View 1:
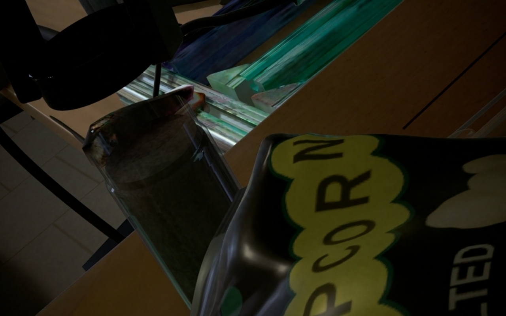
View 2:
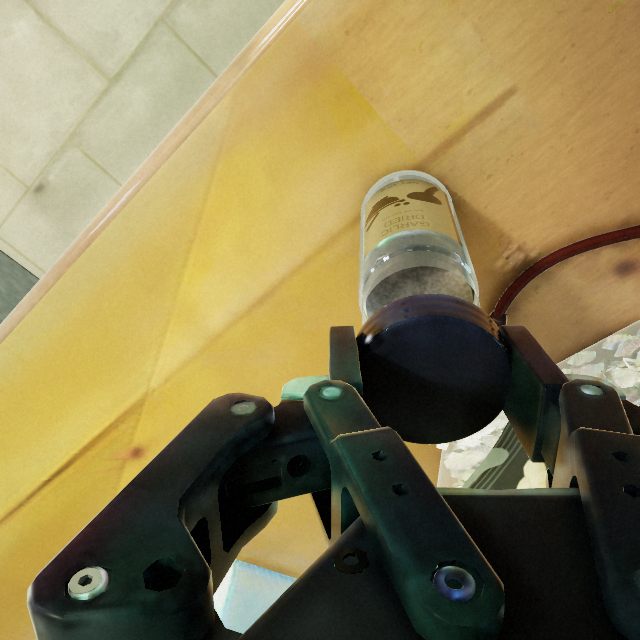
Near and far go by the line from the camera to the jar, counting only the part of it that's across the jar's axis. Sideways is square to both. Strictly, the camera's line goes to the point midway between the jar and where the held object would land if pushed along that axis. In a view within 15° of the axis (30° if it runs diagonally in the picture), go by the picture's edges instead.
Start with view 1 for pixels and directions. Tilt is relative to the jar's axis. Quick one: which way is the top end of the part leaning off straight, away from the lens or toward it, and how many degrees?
Away from the lens, 2°

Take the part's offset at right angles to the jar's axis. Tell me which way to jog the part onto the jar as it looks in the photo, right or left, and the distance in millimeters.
Left, 0.8 millimeters

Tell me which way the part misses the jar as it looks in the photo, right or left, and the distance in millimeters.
Right, 0.8 millimeters

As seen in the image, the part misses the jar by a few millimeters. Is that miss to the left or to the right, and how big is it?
To the right, 0.8 mm

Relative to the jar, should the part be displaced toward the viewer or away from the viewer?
Toward the viewer

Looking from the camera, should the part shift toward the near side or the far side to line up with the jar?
Near side
